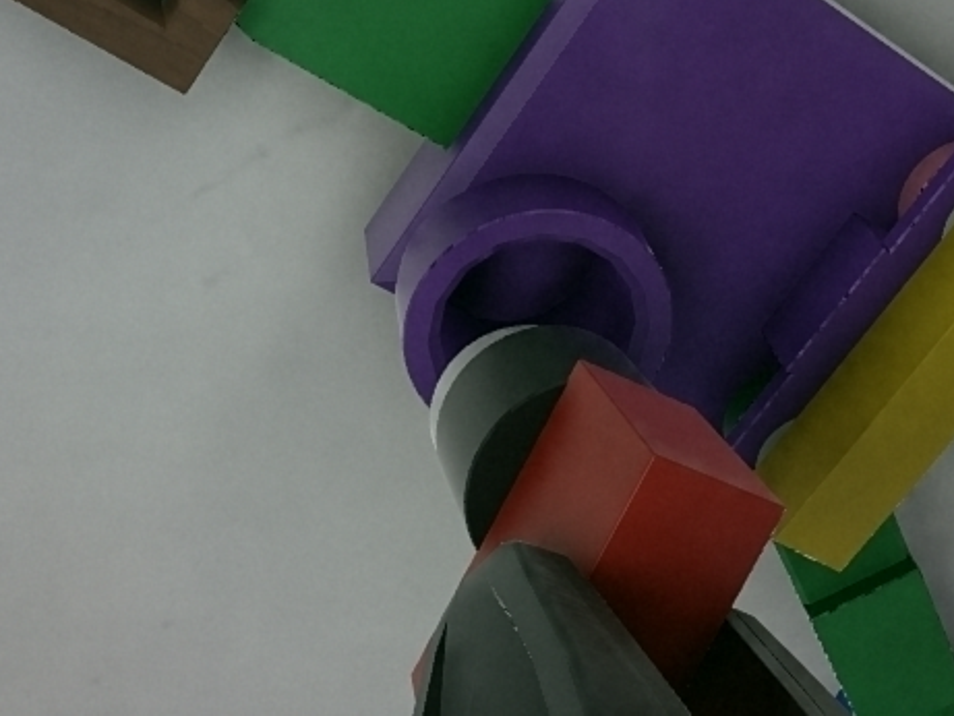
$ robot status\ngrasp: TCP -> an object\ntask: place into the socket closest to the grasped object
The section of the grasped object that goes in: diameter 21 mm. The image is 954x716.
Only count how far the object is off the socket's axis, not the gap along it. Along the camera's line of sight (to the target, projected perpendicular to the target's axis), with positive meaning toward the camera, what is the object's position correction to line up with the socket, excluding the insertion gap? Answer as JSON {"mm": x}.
{"mm": 0.7}

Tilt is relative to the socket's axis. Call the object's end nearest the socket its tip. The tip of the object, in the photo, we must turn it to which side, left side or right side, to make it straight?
right

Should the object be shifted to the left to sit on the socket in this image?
No

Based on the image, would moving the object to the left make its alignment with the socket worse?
Yes

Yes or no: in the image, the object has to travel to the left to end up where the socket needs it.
No

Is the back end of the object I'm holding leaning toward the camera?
Yes.

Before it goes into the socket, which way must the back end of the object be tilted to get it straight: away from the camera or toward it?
The back end must be tilted 9° away from the camera.
